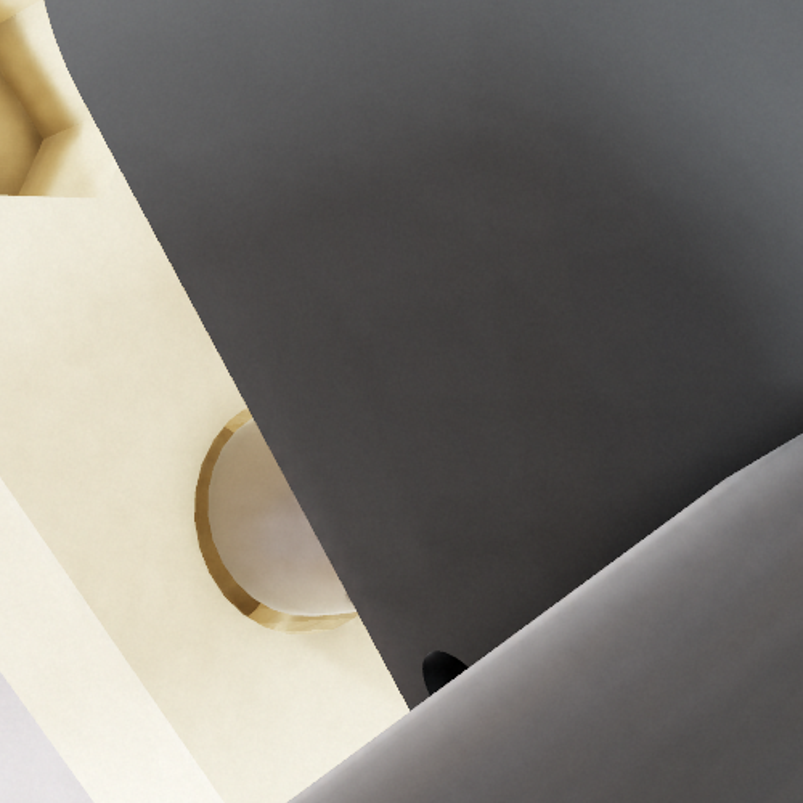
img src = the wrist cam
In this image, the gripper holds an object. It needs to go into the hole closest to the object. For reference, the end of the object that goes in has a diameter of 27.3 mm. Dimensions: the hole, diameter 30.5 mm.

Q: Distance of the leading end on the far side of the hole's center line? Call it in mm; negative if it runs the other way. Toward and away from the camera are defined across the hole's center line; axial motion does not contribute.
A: -1.8
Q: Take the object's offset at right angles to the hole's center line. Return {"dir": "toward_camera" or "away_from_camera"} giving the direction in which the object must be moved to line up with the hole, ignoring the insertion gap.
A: {"dir": "away_from_camera"}
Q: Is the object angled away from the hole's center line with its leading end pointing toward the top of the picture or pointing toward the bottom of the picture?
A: Down
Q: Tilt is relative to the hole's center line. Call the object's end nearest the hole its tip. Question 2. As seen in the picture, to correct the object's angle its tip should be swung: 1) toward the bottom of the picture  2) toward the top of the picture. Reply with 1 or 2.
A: 2
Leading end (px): (296, 512)
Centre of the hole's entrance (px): (302, 513)
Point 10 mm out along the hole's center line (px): (347, 508)
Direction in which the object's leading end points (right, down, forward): [-0.67, 0.14, 0.73]
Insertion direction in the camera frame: [-0.69, 0.09, 0.72]
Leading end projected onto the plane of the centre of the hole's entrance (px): (290, 512)
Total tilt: 3.3 degrees
